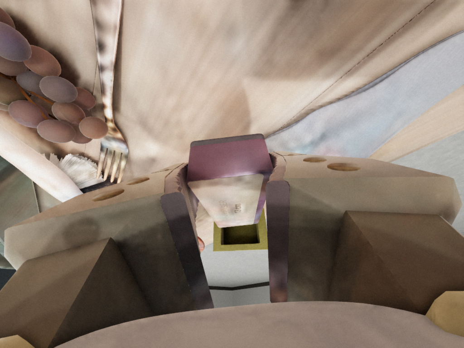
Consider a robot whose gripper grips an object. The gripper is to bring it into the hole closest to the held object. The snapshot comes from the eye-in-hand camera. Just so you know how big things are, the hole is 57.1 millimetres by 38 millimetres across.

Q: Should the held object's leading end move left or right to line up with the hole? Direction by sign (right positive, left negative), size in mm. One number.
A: 2
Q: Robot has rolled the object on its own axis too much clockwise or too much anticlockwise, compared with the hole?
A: anticlockwise
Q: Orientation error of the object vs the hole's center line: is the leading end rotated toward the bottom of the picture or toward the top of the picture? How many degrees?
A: Down, 6.2 degrees
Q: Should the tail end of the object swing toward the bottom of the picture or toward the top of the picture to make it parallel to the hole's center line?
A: Down
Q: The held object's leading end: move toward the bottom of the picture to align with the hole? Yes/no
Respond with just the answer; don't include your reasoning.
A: Yes
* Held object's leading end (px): [237, 213]
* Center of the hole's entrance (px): [239, 230]
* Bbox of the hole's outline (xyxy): [220, 216, 260, 245]
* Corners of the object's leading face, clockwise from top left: [218, 203], [253, 199], [257, 223], [219, 228]
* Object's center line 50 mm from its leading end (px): [235, 199]
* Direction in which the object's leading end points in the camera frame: [0.07, 0.53, 0.84]
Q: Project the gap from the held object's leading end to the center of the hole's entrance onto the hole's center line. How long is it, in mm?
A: Unclear when looking along the axis: about 15 to 39 mm. A side view would settle it.
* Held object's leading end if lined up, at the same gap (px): [238, 228]
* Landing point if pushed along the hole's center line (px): [237, 216]
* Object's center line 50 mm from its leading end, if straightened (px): [234, 204]
